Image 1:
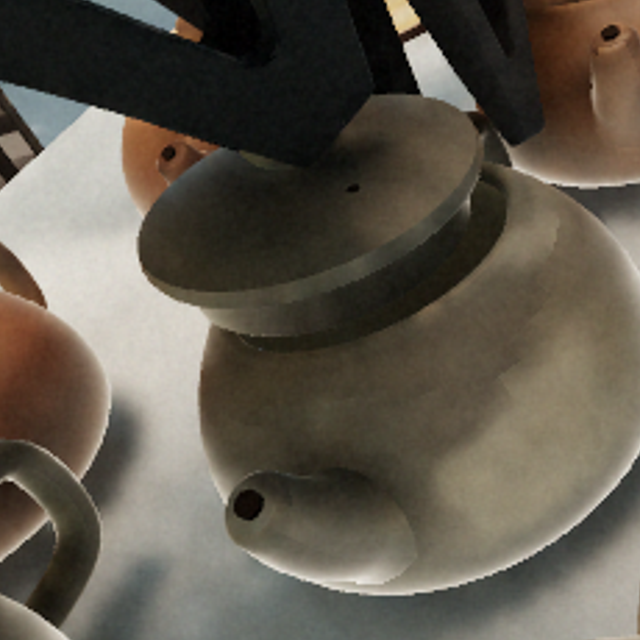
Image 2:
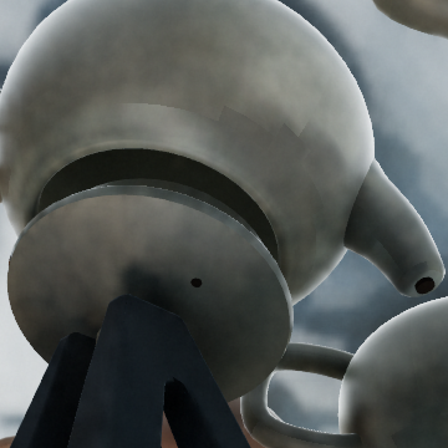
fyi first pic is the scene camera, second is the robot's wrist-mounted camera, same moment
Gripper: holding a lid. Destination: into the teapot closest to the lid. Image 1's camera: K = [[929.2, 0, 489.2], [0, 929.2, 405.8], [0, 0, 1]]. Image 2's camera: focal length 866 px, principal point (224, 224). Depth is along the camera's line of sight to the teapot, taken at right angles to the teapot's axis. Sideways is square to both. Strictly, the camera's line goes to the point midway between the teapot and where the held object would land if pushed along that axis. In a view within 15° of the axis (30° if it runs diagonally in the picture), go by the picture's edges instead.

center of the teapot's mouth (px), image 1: (366, 250)
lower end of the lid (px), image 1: (332, 244)
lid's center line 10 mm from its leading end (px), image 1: (307, 186)
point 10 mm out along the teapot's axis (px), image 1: (337, 194)
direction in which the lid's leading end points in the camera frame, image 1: [0.24, 0.71, 0.66]
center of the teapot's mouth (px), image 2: (155, 246)
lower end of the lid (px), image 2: (159, 274)
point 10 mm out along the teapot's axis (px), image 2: (142, 285)
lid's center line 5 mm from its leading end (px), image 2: (153, 291)
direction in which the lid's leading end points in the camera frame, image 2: [0.15, -0.59, 0.79]
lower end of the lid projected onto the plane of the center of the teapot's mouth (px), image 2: (162, 263)
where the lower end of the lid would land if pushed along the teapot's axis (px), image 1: (340, 260)
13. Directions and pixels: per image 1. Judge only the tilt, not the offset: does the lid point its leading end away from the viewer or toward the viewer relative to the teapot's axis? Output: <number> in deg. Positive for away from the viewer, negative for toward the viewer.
4
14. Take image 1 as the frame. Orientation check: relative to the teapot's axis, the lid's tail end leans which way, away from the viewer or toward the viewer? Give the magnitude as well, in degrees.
toward, 4°
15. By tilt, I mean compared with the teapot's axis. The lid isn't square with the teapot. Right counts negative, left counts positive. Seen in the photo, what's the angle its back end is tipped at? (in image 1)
-5°
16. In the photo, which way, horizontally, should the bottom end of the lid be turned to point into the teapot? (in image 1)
Right
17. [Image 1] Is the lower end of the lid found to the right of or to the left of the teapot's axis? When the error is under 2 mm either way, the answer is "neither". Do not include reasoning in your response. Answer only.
left
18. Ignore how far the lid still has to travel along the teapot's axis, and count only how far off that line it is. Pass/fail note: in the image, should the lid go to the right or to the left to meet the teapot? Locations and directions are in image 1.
To the right
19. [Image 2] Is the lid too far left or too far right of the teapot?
right
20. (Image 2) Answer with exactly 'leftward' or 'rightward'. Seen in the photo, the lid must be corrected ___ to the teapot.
leftward
